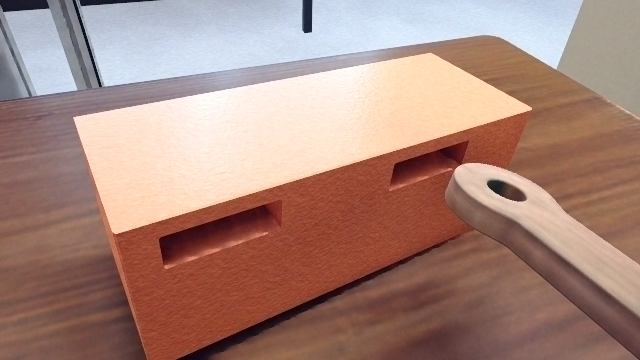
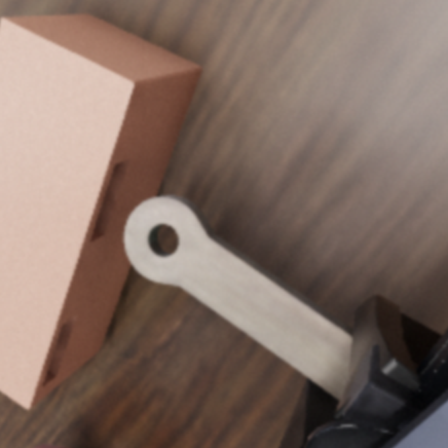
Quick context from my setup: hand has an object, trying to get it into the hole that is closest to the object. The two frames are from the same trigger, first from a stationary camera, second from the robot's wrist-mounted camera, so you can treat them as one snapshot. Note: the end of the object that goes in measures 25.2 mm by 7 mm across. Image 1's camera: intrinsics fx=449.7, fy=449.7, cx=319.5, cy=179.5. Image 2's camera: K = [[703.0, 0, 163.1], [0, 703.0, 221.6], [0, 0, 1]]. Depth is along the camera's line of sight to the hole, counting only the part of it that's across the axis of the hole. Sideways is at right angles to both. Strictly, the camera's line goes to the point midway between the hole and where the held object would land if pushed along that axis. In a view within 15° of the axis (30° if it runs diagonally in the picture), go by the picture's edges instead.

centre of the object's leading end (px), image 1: (464, 173)
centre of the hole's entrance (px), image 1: (430, 165)
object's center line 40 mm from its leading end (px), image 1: (602, 280)
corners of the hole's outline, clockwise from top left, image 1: (394, 163), (469, 139), (460, 166), (388, 191)
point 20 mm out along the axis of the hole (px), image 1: (484, 207)
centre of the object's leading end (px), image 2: (133, 215)
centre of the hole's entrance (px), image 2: (109, 201)
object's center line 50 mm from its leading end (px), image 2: (274, 314)
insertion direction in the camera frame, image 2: [-0.84, -0.46, 0.28]
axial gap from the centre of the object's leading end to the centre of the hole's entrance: 10.5 mm
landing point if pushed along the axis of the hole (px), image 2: (105, 199)
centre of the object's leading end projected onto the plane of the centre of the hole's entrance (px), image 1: (437, 153)
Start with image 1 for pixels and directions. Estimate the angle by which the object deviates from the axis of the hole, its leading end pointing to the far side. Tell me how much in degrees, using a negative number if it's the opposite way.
6
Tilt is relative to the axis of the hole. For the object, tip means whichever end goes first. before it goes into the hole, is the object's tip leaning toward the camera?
no
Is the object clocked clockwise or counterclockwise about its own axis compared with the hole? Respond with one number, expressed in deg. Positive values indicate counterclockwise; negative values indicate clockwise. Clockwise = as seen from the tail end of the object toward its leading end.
-11
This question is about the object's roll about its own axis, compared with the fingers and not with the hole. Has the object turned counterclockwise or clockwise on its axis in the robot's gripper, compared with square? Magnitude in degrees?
clockwise, 12°
